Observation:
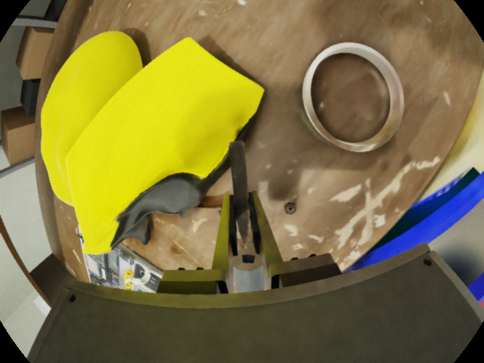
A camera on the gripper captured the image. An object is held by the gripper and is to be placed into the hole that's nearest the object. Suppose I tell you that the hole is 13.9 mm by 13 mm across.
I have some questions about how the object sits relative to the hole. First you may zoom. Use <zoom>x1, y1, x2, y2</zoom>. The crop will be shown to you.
<zoom>200, 200, 300, 300</zoom>
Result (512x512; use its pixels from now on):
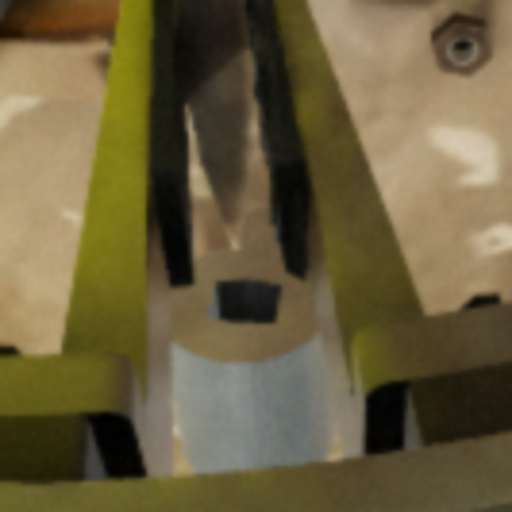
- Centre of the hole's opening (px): (245, 300)
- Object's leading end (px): (234, 231)
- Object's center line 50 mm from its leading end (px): (217, 46)
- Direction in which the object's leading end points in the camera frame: [0.07, 0.80, 0.60]
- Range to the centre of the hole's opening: 20.3 cm
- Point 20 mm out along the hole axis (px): (238, 226)
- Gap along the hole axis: 20.3 mm
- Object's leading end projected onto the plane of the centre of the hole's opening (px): (242, 306)
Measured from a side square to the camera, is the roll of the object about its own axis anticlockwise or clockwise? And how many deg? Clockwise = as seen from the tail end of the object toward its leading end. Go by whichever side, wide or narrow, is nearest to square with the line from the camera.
Unclear from this view: probably between 23° clockwise and 7° anticlockwise. A closer look or another angle would help.
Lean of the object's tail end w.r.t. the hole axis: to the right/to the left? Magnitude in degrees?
0°
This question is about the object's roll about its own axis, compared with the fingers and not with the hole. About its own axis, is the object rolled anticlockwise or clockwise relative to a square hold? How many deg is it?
Can't tell exactly from this view: probably between 16° clockwise and 14° anticlockwise. I'd look again from closer, or from another side.
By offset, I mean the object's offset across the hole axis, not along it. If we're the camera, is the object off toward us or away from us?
toward us
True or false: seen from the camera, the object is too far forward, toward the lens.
True
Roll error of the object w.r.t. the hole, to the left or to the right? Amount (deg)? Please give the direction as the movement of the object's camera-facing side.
Can't tell exactly from this view: somewhere between 2° right and 32° right. A closer look or another angle would help.
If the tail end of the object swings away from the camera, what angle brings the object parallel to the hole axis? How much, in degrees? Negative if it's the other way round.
16
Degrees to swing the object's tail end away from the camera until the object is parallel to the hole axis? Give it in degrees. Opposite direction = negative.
16
